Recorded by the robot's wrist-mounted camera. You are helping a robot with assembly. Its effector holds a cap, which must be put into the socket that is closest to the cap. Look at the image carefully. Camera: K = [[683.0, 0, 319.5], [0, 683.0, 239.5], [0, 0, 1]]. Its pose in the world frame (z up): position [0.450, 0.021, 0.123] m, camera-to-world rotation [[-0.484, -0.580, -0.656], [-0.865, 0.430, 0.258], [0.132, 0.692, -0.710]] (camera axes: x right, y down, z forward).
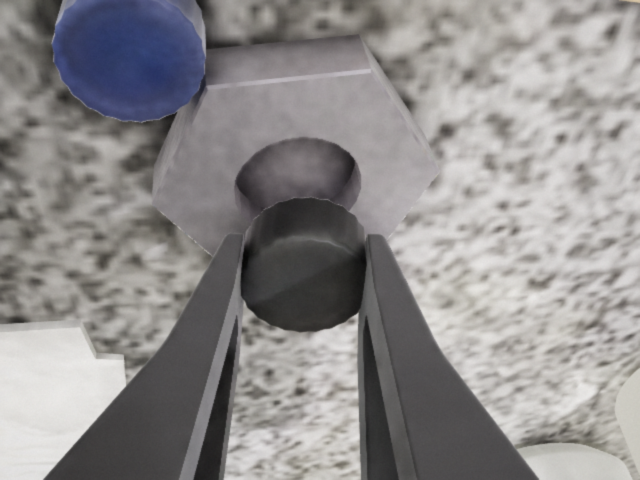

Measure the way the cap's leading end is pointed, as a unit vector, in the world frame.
[-0.15, -0.06, -0.99]
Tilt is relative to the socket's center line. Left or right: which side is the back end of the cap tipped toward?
Left
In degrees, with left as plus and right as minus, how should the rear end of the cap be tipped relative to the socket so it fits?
-7°
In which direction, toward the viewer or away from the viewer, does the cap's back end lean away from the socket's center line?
toward
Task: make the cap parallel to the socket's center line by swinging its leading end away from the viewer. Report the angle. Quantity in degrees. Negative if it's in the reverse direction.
-7
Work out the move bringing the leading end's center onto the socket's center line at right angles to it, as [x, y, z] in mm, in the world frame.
[4.2, -2.2, 0.0]
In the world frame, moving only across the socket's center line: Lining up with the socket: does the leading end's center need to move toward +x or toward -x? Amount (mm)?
+x, 4 mm
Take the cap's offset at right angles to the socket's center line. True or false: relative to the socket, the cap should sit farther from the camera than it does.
False
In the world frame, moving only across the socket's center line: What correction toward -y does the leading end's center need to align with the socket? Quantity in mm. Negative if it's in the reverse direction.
2
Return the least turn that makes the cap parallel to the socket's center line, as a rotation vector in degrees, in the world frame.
[4, -9, 0]
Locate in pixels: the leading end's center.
[305, 245]
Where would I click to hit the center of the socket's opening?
[298, 189]
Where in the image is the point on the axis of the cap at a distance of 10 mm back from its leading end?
[305, 278]
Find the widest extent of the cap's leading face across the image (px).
124 px
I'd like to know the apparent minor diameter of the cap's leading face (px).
95 px
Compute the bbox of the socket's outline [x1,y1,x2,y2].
[233, 137, 361, 235]
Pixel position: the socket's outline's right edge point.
[361, 178]
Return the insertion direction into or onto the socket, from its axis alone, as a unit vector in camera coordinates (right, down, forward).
[-0.13, -0.69, 0.71]
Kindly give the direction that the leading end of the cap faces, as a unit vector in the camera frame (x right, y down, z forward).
[0.00, -0.62, 0.78]
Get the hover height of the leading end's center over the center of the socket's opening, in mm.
12 mm
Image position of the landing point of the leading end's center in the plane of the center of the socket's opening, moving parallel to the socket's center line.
[299, 206]
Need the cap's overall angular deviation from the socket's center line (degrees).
10°
